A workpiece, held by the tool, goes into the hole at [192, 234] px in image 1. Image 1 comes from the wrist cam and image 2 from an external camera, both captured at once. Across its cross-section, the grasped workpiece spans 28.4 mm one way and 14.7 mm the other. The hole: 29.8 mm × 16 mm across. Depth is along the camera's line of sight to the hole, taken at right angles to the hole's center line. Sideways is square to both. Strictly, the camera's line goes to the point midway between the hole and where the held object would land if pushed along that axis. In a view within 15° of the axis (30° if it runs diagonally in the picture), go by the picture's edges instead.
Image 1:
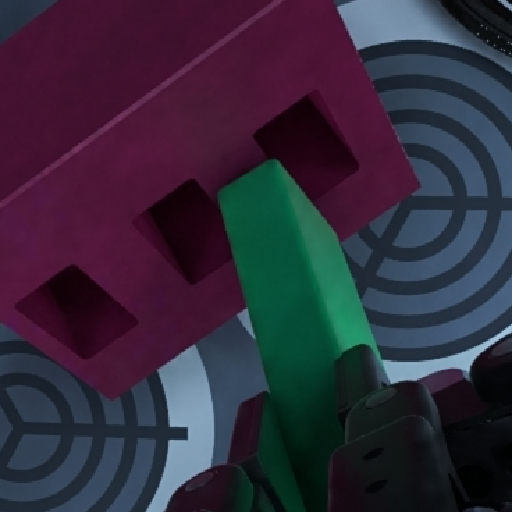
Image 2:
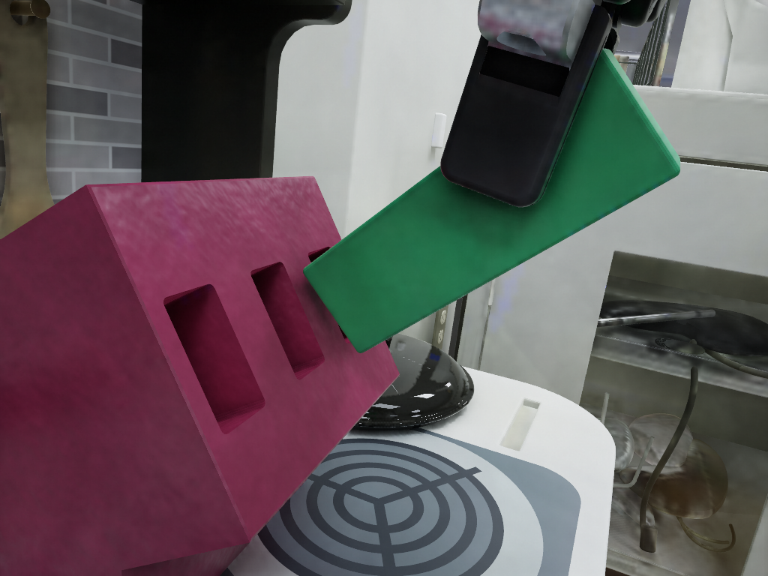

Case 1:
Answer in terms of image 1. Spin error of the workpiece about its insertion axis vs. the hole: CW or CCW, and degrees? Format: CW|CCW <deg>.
CCW 4.6
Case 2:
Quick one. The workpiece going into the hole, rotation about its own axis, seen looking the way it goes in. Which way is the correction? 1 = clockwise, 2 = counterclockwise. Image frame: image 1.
1
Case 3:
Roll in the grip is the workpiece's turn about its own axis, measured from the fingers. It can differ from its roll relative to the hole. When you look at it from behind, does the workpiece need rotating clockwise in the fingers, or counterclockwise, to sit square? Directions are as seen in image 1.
clockwise
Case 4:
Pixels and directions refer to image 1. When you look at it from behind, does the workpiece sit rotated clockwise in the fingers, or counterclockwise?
counterclockwise
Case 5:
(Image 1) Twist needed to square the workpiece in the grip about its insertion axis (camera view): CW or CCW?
CW
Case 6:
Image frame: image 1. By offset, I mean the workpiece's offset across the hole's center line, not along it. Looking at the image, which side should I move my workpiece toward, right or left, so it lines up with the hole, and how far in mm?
Left, 18.1 mm
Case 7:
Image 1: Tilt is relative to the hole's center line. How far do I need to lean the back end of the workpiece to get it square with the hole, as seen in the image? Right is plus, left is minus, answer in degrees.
11.3°
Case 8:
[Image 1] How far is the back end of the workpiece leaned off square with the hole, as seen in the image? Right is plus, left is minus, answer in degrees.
-11.3°
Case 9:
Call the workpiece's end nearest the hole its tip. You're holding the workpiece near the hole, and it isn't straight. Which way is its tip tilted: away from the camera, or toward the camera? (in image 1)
away
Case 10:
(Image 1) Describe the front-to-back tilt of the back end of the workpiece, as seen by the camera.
Leaning toward the camera
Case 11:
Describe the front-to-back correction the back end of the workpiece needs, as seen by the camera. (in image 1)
Leaning away from the camera
